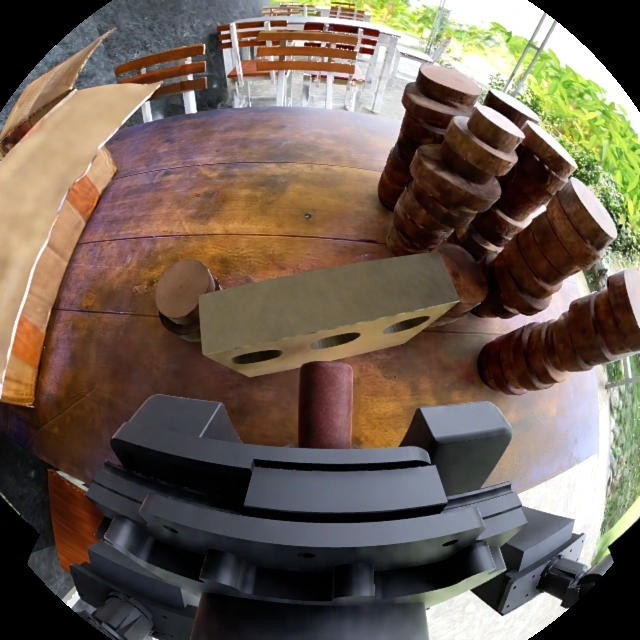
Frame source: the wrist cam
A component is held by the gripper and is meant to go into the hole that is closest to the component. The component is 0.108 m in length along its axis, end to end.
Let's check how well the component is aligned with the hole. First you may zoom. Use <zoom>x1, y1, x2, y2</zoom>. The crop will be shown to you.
<zoom>190, 260, 390, 460</zoom>
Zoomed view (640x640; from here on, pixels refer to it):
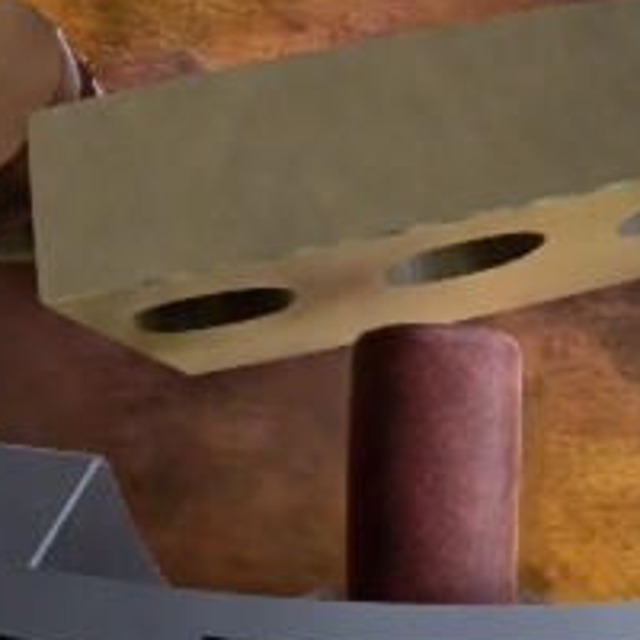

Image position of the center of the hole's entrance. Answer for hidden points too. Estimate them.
(462, 260)

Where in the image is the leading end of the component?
(434, 331)

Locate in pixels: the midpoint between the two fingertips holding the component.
(424, 606)

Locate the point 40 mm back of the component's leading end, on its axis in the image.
(430, 543)

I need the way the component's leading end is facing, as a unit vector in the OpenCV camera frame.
[0.02, -0.95, 0.31]

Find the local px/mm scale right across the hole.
4.9

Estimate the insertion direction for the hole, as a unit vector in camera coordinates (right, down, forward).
[-0.22, -0.93, 0.30]

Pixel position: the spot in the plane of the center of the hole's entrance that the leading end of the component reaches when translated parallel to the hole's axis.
(418, 261)

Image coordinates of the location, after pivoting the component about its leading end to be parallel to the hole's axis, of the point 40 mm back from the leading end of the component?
(483, 537)

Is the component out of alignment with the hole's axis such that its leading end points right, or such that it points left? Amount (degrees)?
right, 13.9°

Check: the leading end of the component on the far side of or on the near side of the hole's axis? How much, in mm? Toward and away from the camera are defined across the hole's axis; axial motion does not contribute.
Can't tell exactly from this view: somewhere between 11.0 mm to the near side and 2.0 mm to the far side. A closer look or another angle would help.

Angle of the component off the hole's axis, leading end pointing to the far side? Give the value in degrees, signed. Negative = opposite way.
1.3

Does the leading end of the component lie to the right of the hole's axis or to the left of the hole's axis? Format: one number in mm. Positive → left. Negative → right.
8.5

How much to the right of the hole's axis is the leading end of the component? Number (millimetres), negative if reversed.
-8.5
